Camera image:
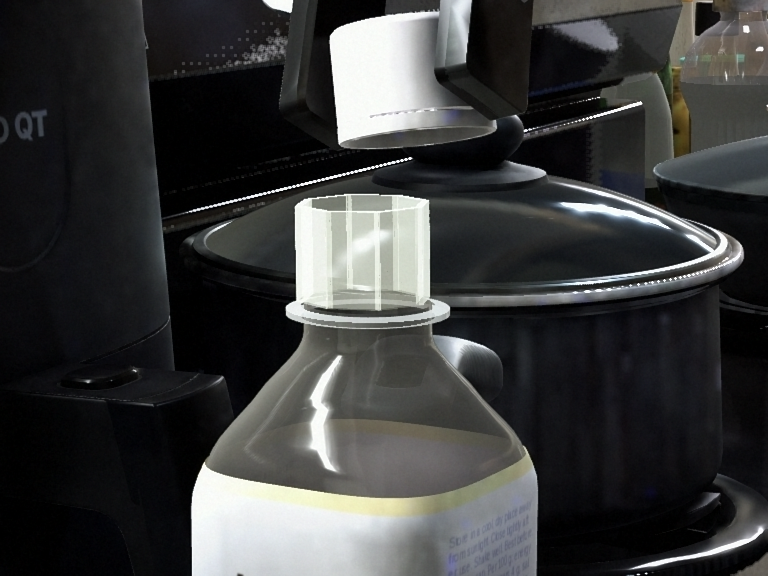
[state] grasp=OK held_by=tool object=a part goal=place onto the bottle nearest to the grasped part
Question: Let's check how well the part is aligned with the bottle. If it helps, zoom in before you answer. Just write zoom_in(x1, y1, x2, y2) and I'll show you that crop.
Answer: zoom_in(180, 0, 630, 450)
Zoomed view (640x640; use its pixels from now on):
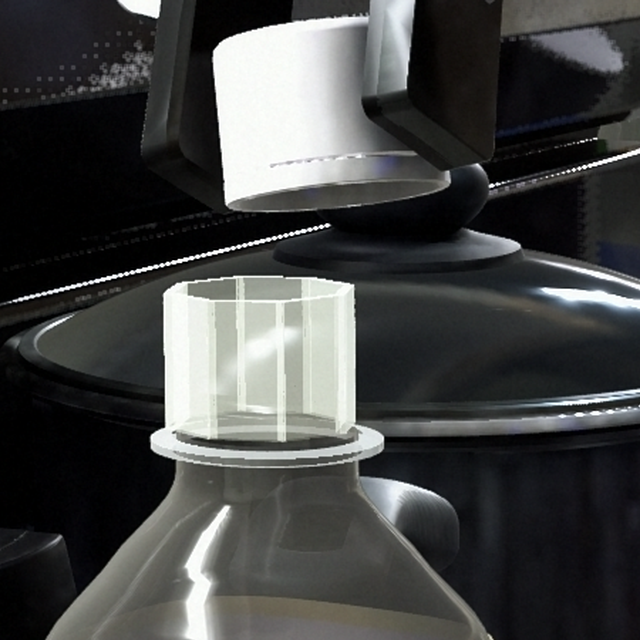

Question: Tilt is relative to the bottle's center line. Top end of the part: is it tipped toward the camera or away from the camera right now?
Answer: away

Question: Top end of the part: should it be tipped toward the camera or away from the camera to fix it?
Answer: toward

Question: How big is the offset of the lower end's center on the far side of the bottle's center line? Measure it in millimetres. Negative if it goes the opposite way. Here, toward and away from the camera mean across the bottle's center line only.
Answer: 7.0
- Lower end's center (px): [338, 198]
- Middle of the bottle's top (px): [258, 287]
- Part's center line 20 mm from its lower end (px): [322, 53]
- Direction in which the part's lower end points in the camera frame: [0.11, 0.99, -0.03]
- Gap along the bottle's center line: 11.2 mm
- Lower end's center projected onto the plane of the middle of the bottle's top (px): [340, 279]
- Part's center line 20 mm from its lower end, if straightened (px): [336, 51]
